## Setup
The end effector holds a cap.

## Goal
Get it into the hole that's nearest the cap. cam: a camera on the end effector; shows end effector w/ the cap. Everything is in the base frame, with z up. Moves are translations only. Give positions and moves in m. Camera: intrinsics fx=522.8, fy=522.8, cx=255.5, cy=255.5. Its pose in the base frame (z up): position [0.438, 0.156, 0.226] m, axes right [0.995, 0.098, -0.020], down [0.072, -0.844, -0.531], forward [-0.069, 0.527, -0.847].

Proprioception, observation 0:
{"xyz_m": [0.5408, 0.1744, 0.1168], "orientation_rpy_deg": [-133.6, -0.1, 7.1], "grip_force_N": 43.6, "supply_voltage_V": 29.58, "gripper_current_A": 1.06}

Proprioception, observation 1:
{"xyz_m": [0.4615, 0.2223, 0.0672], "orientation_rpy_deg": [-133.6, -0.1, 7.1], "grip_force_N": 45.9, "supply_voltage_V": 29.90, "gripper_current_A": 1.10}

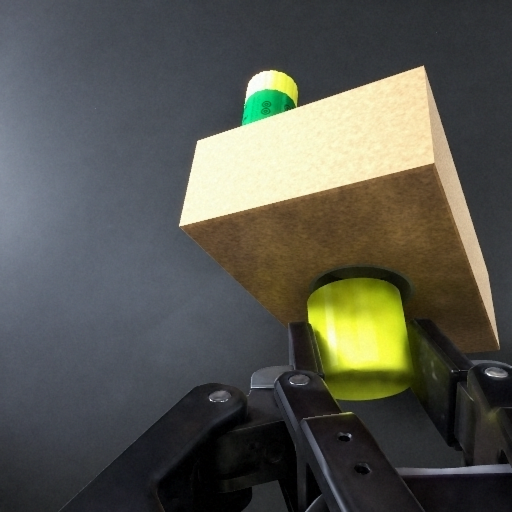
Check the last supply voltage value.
29.90 V

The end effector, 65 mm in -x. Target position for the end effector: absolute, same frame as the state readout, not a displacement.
[0.3965, 0.2223, 0.0672]

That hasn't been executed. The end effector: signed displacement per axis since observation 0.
[-0.0793, 0.0479, -0.0496]
